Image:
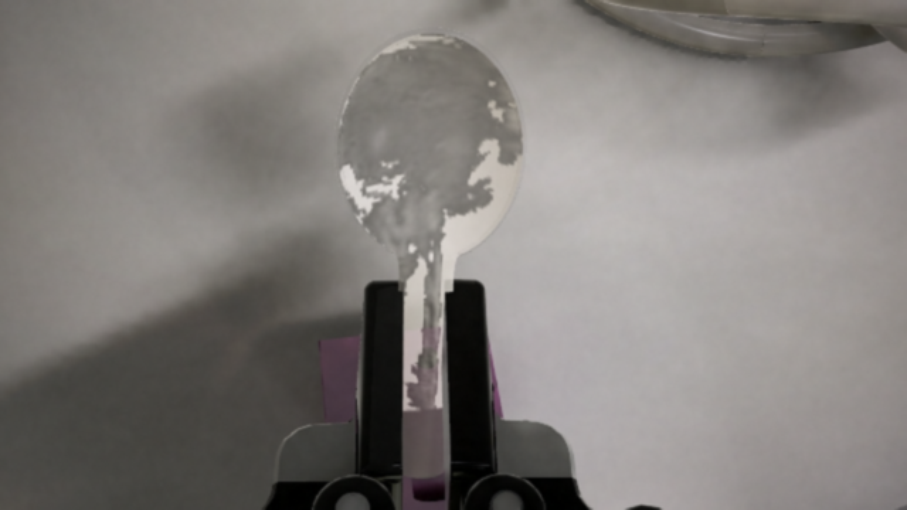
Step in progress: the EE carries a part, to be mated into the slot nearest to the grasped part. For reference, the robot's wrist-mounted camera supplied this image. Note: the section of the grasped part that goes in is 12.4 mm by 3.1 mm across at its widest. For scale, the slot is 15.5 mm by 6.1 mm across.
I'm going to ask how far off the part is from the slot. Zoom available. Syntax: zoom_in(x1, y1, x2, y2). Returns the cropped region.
zoom_in(310, 280, 540, 510)
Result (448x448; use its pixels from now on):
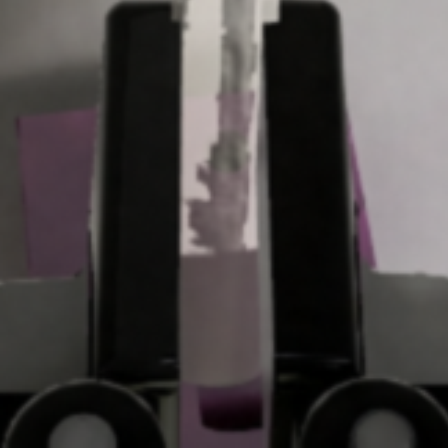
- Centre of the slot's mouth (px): x=263, y=402
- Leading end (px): x=212, y=378
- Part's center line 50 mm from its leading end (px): x=222, y=130
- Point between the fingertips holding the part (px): x=222, y=65
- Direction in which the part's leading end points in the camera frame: [-0.05, 0.67, 0.74]
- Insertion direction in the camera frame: [-0.06, 0.49, 0.87]
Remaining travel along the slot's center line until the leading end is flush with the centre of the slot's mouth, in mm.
Unclear from nearly end-on: roughly 0 to 12 mm. A side view would help.
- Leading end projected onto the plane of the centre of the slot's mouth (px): x=212, y=384
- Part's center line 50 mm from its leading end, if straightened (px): x=224, y=233
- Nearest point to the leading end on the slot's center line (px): x=264, y=397
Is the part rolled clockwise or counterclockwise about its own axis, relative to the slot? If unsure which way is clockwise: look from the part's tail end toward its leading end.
Clockwise
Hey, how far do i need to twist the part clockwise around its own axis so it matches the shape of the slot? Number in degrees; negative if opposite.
-9
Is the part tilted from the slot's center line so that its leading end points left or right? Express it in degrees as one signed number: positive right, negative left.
0
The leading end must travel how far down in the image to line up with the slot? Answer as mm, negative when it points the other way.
2
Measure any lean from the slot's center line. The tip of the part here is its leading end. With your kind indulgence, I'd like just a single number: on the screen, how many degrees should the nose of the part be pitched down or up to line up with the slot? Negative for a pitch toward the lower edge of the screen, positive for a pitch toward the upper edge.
+12°
